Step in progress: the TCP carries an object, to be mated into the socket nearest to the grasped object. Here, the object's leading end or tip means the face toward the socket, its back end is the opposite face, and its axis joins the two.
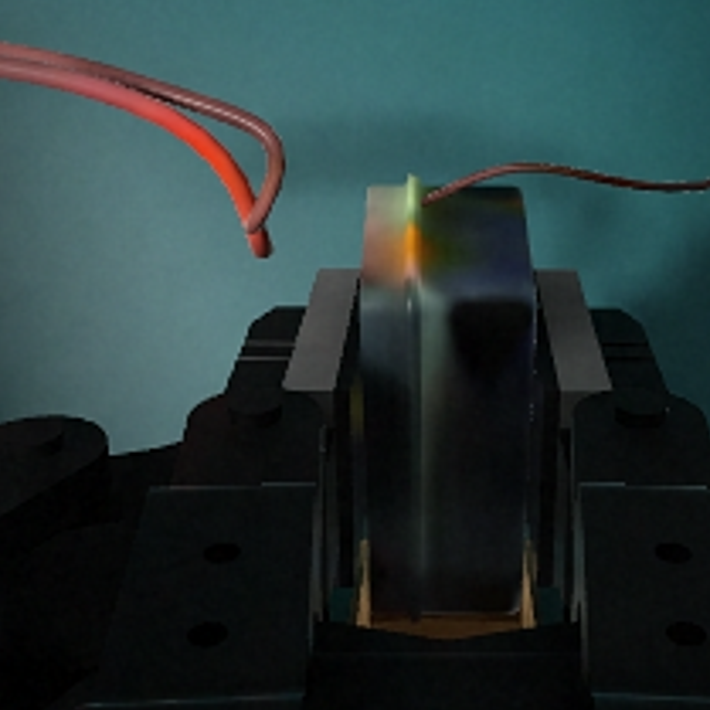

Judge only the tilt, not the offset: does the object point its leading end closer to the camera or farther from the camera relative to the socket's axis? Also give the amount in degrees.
Farther, 19.0 deg
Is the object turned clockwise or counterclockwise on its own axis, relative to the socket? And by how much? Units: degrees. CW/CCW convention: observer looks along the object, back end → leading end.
Counterclockwise, 0.6 deg
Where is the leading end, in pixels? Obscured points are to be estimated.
(443, 554)
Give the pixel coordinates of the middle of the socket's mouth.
(445, 591)
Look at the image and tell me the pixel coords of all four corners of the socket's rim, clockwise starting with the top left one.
(367, 540), (522, 539), (538, 652), (352, 654)
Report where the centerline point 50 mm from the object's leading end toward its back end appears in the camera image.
(444, 206)
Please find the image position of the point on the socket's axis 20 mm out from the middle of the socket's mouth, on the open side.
(444, 443)
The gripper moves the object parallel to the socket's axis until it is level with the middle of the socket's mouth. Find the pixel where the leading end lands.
(443, 592)
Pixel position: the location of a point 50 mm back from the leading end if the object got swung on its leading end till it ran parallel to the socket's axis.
(440, 158)
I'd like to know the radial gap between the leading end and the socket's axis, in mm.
0 mm
